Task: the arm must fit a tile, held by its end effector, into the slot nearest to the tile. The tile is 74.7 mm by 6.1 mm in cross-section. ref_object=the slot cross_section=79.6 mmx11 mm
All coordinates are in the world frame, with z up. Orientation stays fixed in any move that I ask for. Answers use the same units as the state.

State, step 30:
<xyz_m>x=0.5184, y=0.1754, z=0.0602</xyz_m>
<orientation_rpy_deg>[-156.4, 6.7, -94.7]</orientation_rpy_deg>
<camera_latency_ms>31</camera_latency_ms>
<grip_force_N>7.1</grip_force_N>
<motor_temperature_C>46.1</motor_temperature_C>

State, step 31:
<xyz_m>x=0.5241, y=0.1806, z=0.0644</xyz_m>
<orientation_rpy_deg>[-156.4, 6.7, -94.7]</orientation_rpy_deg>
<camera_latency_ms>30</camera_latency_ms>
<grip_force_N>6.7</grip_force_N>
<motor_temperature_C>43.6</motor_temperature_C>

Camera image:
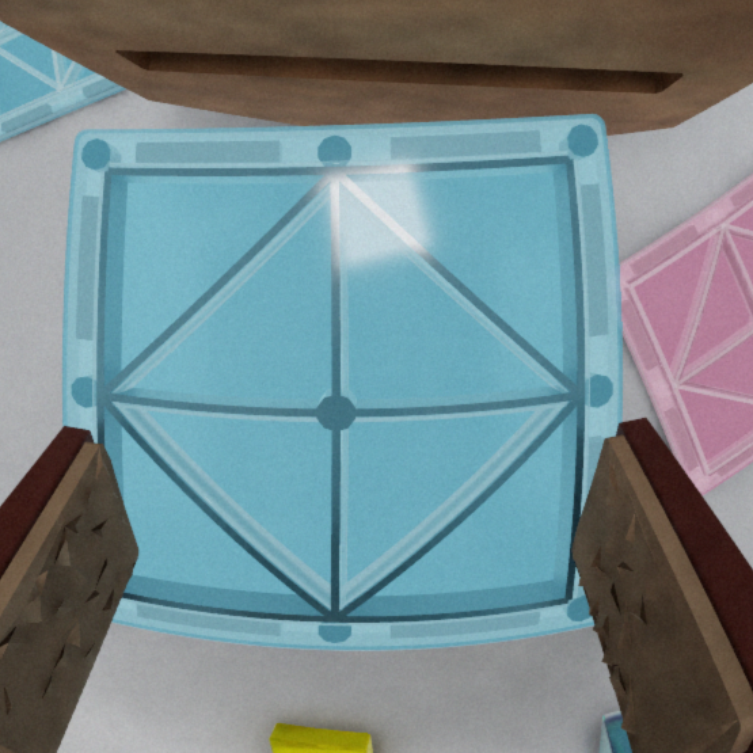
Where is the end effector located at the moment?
x=0.5241, y=0.1806, z=0.0644
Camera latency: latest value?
30 ms
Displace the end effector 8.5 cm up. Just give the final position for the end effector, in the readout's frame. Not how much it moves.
x=0.5241, y=0.1806, z=0.1494
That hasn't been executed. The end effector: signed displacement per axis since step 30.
x=0.0057, y=0.0052, z=0.0042
